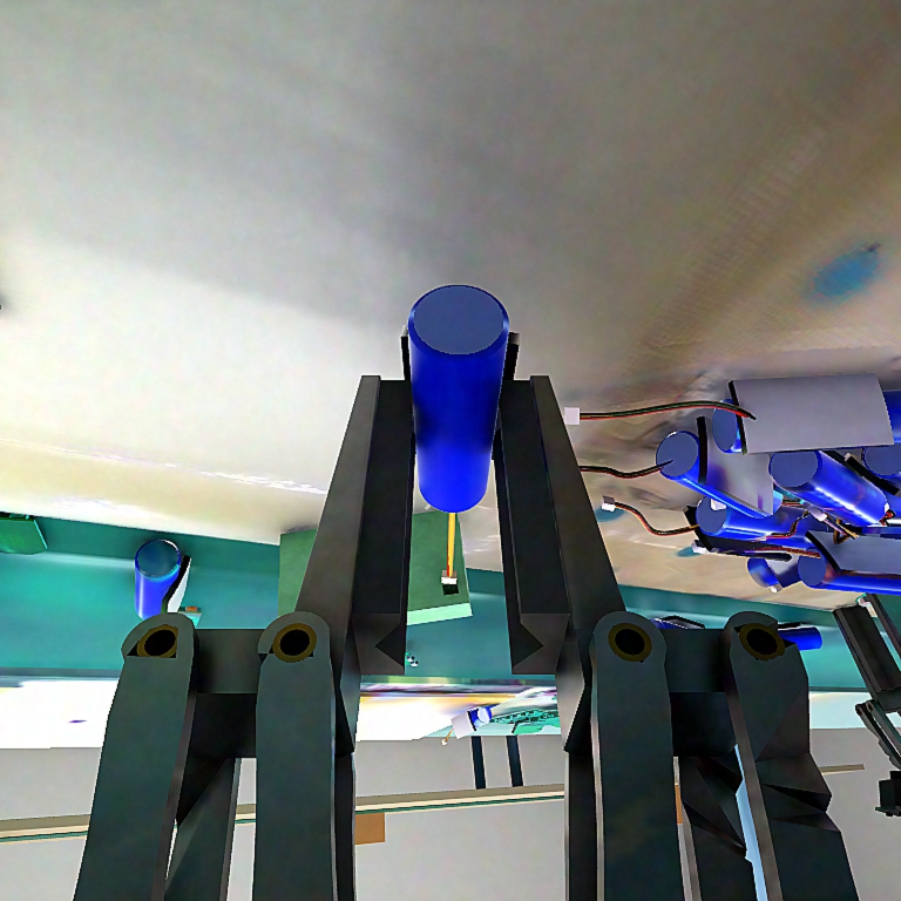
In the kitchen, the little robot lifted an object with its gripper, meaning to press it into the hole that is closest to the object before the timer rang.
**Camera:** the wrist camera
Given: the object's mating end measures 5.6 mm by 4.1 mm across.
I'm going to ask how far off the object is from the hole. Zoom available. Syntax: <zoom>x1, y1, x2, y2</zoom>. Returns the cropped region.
<zoom>400, 550, 520, 670</zoom>
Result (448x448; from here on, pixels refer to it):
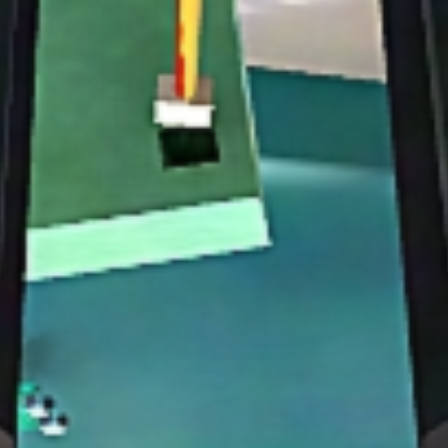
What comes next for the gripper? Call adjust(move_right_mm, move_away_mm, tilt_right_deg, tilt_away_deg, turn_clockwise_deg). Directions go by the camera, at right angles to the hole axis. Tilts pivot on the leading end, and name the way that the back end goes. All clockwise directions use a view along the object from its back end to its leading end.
adjust(-0.6, 3.4, -6, 3, -10)
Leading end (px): [184, 109]
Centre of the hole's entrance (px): [188, 144]
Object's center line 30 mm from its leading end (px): [187, 3]
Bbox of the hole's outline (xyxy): [158, 122, 219, 169]
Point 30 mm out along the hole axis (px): [159, 46]
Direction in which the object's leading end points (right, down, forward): [-0.01, 0.51, 0.86]
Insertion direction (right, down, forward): [0.10, 0.52, 0.85]
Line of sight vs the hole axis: 20 deg
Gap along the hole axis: 20 mm
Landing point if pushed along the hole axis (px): [202, 170]
